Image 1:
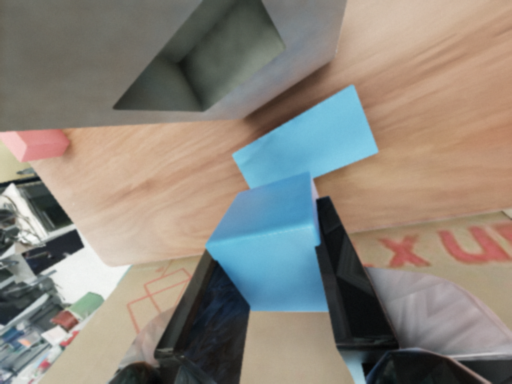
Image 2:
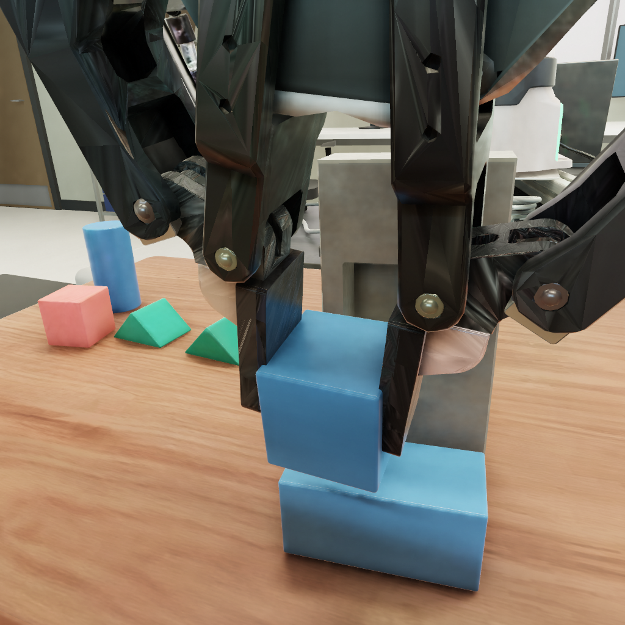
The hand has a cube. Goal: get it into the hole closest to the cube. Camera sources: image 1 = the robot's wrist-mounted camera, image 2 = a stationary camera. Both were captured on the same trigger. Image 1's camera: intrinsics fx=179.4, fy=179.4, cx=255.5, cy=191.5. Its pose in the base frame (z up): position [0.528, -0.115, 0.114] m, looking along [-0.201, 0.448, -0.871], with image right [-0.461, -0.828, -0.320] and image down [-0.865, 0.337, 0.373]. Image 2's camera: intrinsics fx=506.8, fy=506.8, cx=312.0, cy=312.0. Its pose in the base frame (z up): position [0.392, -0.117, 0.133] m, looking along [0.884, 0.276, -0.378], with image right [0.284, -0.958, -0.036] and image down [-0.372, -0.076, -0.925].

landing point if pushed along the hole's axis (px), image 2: (378, 312)
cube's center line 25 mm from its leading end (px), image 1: (290, 261)
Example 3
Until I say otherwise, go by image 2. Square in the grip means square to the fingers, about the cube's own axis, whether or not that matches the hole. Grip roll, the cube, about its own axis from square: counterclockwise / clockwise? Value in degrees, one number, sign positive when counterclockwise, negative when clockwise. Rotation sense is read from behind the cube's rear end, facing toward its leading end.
6.1
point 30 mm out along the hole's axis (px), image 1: (267, 180)
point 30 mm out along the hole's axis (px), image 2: (377, 352)
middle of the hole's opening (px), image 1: (212, 74)
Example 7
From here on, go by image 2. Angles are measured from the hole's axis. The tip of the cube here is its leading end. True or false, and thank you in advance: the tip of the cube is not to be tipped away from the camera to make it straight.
False
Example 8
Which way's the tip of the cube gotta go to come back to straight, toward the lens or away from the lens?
Away
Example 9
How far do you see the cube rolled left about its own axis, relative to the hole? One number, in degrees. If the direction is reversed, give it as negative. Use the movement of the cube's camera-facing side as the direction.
-2.0
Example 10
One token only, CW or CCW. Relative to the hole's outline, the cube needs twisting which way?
CCW
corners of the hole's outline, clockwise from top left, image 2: (342, 261), (448, 266), (441, 363), (343, 354)
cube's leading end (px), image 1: (262, 203)
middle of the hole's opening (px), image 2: (392, 313)
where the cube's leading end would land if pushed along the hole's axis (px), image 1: (200, 85)
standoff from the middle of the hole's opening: 35.8 mm
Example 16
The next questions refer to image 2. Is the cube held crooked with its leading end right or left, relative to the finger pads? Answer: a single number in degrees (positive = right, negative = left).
0.6
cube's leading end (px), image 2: (356, 361)
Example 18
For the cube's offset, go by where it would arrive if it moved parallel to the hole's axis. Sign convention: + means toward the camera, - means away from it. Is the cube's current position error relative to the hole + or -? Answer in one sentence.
The error is -.
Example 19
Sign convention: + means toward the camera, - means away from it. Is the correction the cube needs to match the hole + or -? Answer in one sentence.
The correction is +.
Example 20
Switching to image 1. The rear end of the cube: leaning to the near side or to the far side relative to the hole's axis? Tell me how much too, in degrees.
far side, 9.9°
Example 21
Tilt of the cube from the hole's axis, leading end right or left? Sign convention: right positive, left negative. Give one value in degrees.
2.2
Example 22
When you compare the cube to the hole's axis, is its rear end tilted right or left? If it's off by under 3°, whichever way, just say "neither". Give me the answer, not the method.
neither
